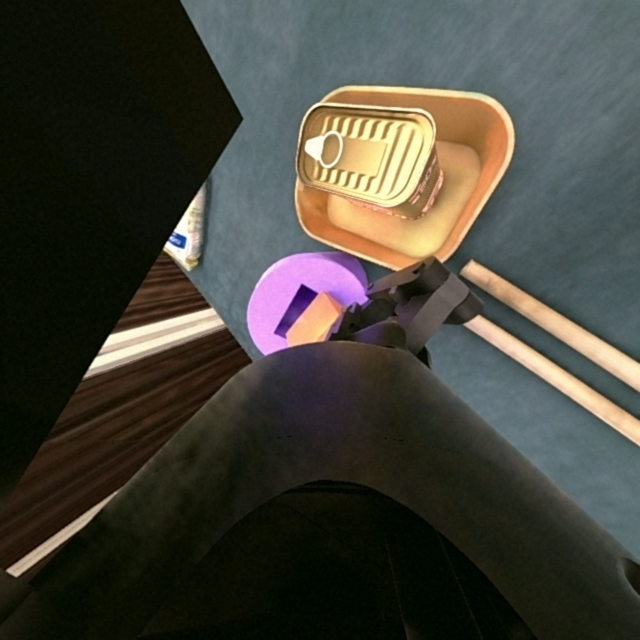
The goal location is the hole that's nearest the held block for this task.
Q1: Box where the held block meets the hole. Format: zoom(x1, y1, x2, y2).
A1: zoom(220, 250, 410, 440)
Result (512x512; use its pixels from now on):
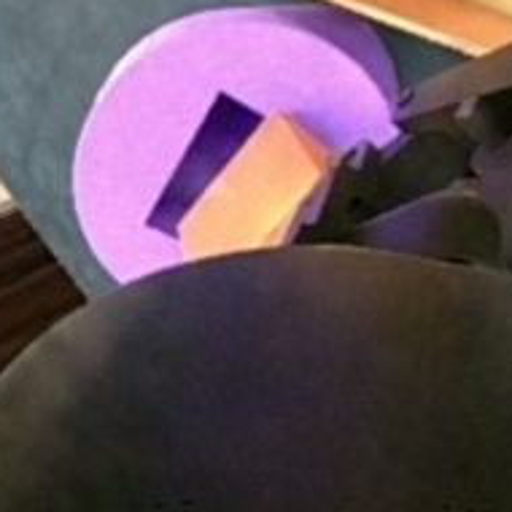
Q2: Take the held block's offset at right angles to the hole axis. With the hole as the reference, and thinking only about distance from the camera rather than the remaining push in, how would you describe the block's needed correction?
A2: Closer to the camera
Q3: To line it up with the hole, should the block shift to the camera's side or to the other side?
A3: the camera's side
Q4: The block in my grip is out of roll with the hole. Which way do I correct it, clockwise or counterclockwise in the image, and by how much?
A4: Counterclockwise, by 10°.
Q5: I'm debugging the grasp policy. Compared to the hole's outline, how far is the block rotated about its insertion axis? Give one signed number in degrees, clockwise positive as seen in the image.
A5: 10°
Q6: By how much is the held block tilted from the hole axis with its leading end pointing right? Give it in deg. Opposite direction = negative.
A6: -5
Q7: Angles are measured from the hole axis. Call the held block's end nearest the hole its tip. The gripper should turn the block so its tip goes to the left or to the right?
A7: So the tip goes to the right.
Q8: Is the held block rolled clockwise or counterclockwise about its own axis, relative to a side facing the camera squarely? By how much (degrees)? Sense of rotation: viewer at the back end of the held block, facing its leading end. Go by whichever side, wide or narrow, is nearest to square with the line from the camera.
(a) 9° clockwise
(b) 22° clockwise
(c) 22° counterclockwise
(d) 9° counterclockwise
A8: c
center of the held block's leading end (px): x=278, y=204
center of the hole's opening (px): x=245, y=192
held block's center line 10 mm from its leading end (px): x=286, y=218
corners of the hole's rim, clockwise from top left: x=219, y=89, x=347, y=161, x=266, y=279, x=141, y=224
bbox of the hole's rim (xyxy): [141, 89, 347, 279]
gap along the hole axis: 7.1 mm
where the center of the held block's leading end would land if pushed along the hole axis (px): x=275, y=196
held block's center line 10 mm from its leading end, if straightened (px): x=283, y=217
